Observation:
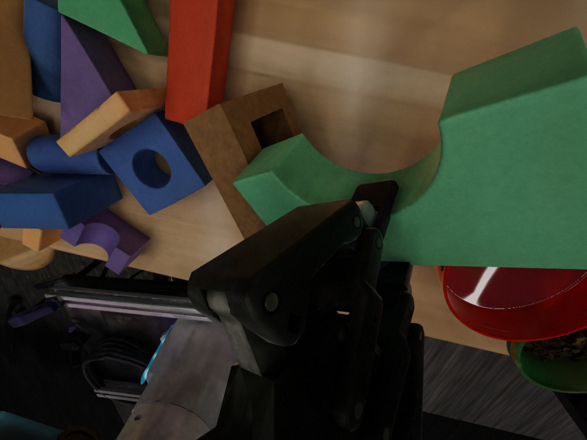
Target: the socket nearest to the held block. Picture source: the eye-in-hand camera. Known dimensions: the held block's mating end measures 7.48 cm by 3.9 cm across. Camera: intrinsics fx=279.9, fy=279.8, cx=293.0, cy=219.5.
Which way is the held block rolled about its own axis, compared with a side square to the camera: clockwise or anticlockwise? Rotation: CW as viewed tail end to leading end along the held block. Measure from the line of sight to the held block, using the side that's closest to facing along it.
Anticlockwise
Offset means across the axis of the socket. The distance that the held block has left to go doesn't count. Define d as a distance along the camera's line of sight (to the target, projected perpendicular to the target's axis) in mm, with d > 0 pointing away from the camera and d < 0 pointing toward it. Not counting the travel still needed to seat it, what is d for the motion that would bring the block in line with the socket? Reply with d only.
25
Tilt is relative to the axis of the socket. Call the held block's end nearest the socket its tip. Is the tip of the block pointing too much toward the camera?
No
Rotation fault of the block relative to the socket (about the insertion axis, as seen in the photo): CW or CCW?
CCW
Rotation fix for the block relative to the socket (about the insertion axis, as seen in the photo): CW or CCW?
CW
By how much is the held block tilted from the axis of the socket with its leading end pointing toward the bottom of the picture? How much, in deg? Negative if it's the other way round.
1.2
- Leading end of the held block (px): (279, 207)
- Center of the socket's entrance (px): (287, 163)
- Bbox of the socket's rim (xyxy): [250, 107, 316, 218]
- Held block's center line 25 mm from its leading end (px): (306, 202)
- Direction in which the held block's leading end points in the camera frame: [-0.73, 0.08, 0.68]
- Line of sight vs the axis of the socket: 51.9 degrees
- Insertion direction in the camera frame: [-0.77, 0.07, 0.63]
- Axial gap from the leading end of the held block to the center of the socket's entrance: 5 mm
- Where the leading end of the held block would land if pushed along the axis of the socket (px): (274, 207)
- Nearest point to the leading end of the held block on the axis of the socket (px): (292, 162)
